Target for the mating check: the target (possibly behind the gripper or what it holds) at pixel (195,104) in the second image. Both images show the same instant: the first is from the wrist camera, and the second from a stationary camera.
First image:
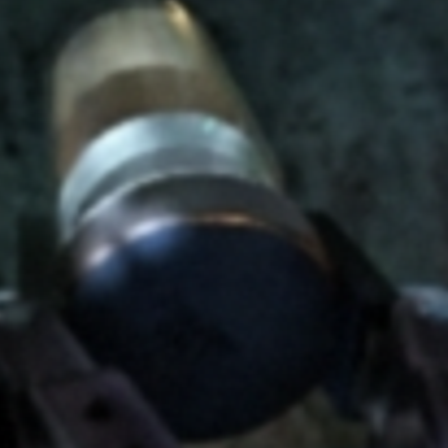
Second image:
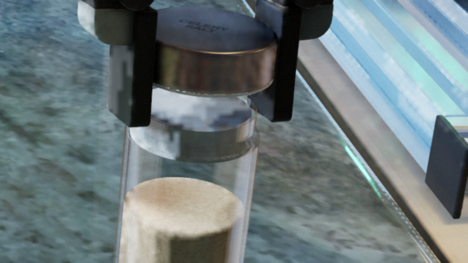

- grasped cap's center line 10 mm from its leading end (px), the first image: (194, 322)
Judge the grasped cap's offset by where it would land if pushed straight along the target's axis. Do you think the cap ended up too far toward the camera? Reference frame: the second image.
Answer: Yes
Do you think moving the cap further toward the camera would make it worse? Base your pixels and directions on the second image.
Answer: Yes
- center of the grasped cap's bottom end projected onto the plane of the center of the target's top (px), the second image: (198, 106)
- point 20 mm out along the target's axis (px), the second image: (202, 46)
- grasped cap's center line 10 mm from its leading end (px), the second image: (205, 41)
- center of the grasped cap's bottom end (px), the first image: (184, 289)
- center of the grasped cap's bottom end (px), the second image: (202, 71)
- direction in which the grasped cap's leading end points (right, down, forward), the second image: [-0.11, 0.92, 0.39]
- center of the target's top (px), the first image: (174, 241)
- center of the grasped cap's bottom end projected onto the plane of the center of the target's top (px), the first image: (173, 251)
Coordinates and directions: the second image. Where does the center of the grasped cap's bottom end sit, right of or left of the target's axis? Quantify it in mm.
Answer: right, 1.0 mm
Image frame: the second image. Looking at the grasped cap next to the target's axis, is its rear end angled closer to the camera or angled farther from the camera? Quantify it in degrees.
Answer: farther, 2°
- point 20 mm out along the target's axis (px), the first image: (191, 304)
